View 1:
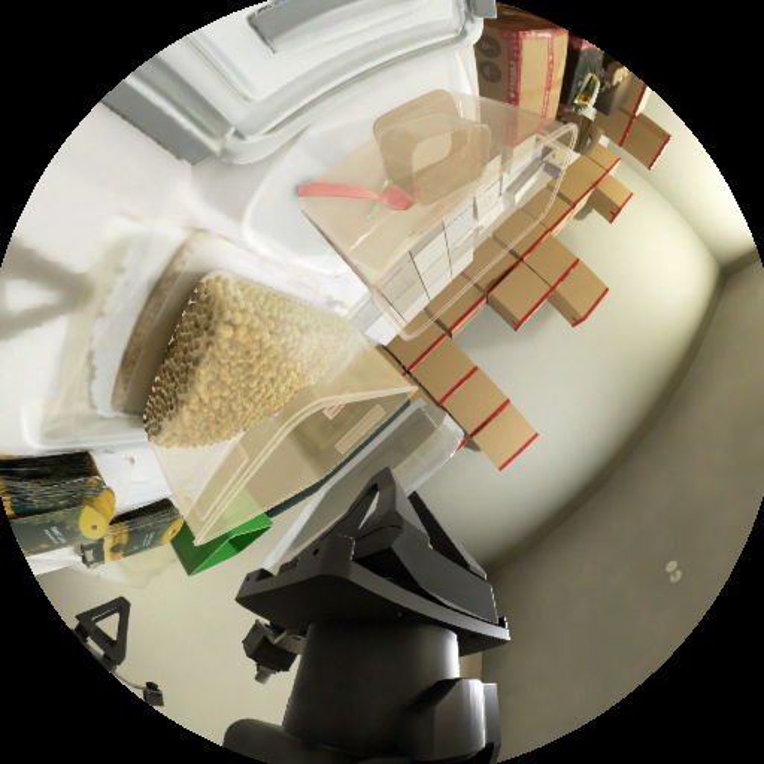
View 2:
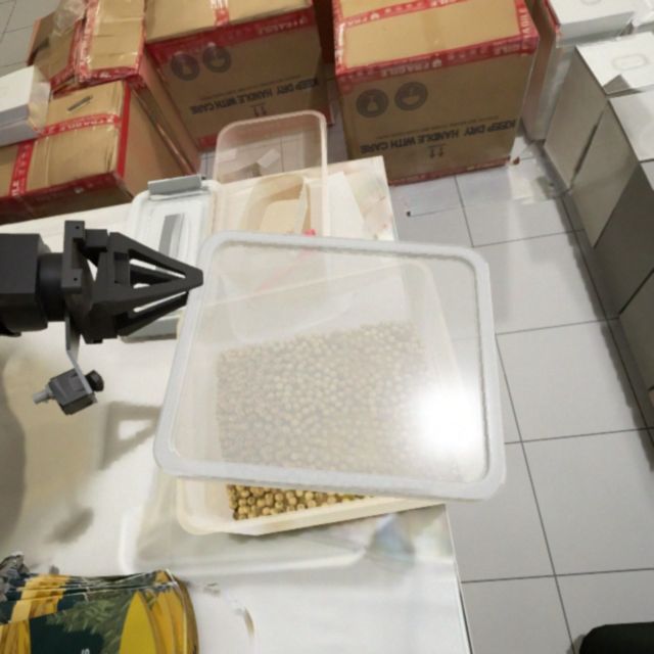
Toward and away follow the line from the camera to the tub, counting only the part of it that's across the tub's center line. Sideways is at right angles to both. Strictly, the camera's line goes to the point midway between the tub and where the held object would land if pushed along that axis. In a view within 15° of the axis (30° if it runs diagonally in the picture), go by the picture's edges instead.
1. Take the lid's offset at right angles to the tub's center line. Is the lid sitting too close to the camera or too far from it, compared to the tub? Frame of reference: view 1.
Too far
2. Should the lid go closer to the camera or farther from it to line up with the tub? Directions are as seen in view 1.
Closer
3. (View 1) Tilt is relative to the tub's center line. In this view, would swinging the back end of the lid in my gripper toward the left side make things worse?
No
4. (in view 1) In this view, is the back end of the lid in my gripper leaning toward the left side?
No
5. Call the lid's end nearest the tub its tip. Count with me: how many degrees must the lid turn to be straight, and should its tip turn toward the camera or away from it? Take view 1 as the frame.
9 degrees, away from the camera.
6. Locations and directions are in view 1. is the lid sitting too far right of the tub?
yes
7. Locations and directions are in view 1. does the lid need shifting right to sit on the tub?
no
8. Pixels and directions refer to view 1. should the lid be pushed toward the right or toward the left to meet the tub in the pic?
toward the left
